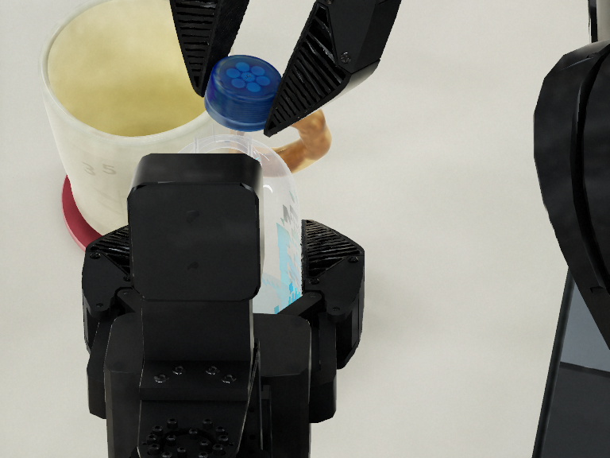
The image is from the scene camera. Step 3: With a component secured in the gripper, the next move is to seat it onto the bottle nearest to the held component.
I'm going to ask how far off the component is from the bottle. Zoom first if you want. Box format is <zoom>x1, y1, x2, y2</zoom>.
<zoom>180, 10, 340, 170</zoom>
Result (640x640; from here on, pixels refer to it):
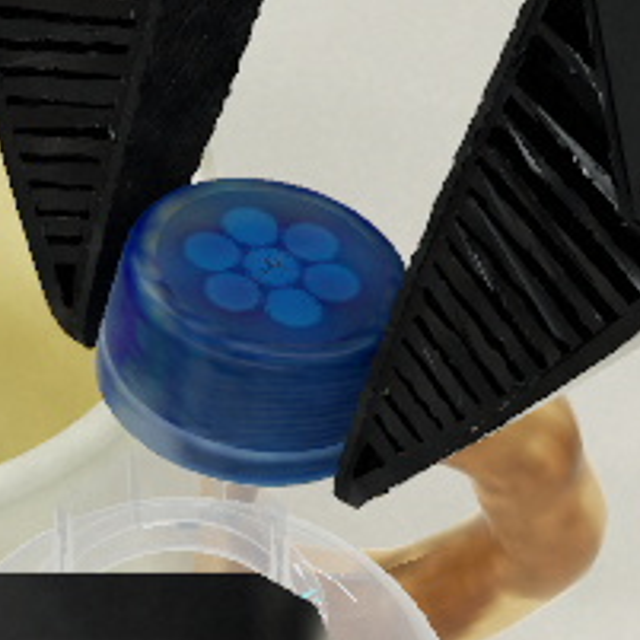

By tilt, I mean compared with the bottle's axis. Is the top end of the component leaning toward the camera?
No

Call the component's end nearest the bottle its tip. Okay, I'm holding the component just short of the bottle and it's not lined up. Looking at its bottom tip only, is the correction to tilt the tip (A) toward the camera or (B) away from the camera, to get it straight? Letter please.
B

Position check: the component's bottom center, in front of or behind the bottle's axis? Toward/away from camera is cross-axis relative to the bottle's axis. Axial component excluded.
behind

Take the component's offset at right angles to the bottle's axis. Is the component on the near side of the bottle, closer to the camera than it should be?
No

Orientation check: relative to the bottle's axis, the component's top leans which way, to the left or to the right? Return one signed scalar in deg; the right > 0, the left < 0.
13

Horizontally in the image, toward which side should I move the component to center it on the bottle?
The left.

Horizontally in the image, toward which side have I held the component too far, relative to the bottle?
The right.

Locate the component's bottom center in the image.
(241, 387)

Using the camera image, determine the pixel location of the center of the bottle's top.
(168, 544)

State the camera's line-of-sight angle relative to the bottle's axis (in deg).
36°

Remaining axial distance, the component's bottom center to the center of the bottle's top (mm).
13 mm

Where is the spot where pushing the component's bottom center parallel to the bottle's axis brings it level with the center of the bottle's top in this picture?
(246, 462)
